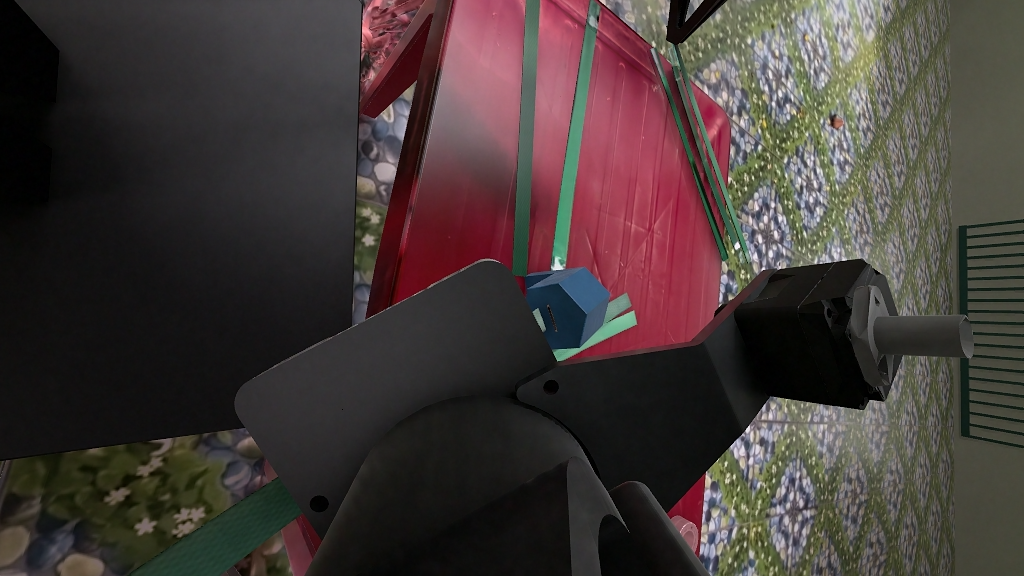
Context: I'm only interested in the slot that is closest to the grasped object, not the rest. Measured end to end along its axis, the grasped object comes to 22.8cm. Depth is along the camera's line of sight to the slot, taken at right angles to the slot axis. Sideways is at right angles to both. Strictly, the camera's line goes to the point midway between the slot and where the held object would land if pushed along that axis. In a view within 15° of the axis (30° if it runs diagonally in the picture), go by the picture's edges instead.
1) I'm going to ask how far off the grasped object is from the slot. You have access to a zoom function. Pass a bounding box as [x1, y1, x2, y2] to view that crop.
[480, 270, 580, 370]
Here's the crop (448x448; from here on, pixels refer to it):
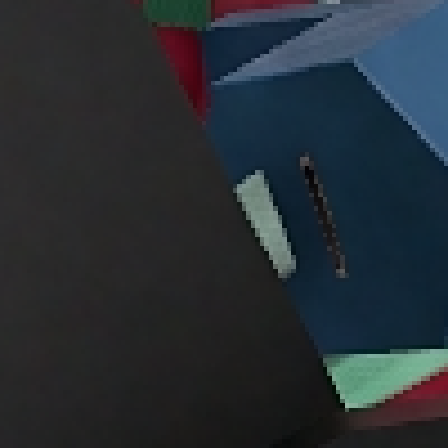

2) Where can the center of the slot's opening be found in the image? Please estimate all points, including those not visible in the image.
(324, 216)

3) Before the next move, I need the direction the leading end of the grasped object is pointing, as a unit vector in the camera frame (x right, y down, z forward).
[0.59, -0.30, 0.75]

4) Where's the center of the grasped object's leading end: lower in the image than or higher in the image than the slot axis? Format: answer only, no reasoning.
higher

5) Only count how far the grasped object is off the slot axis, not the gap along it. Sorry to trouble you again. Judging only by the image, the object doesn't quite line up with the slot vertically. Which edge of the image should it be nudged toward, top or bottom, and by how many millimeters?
Bottom, 3.7 mm

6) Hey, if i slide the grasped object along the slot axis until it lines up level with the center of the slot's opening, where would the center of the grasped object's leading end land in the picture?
(315, 192)

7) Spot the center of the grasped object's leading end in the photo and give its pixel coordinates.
(279, 218)
